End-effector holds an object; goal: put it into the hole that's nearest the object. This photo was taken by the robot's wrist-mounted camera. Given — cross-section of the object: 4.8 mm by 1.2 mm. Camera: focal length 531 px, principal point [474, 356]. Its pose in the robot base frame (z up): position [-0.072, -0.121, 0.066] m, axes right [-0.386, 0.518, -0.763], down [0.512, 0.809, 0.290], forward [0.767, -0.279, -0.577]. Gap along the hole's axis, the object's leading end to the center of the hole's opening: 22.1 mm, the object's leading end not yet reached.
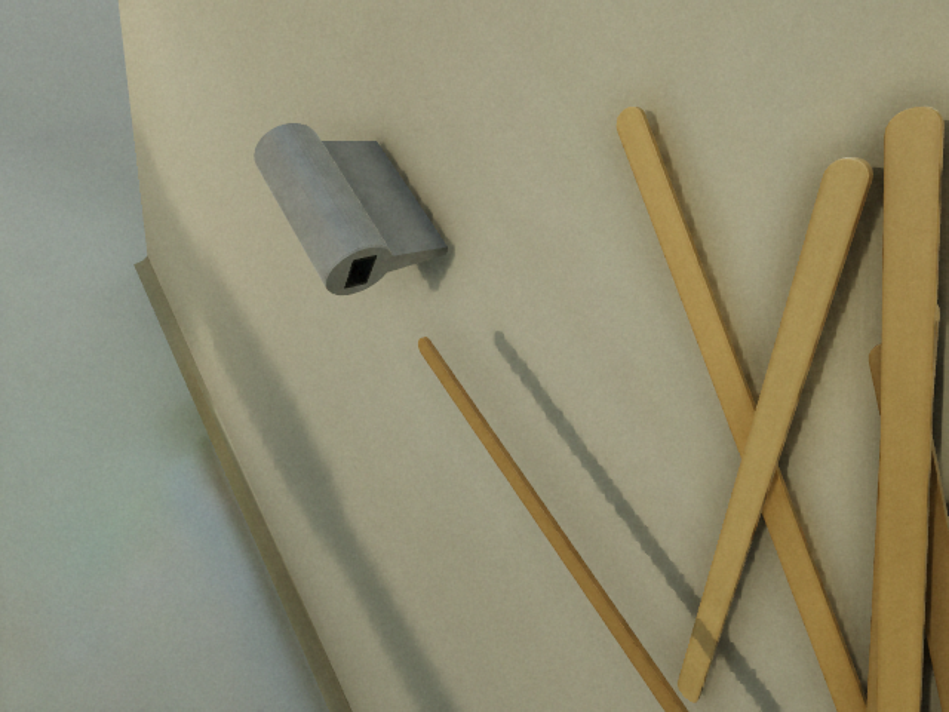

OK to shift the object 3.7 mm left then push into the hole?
Not yet. Swing the object's back end 3 degrees left and 3 degrees farther from the camera, pivoting on its leading end. Roll it 4 degrees clockwise, as seen from its back end. Then make that move, and guide it straight in.
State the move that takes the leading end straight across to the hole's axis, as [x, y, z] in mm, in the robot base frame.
[2.7, 0.0, 2.8]
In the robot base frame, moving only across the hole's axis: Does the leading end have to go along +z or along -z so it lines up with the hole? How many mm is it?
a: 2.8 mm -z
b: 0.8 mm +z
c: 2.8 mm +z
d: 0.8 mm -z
c
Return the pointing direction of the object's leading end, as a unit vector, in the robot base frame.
[0.07, -1.00, 0.02]
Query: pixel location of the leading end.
[420, 339]
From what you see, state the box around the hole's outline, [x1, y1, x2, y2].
[346, 257, 374, 286]
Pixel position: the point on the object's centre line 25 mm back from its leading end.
[484, 432]
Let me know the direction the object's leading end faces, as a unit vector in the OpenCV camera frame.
[-0.55, -0.77, 0.32]
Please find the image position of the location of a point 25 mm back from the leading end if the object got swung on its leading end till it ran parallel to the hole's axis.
[480, 437]
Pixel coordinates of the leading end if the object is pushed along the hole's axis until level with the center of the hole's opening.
[373, 262]
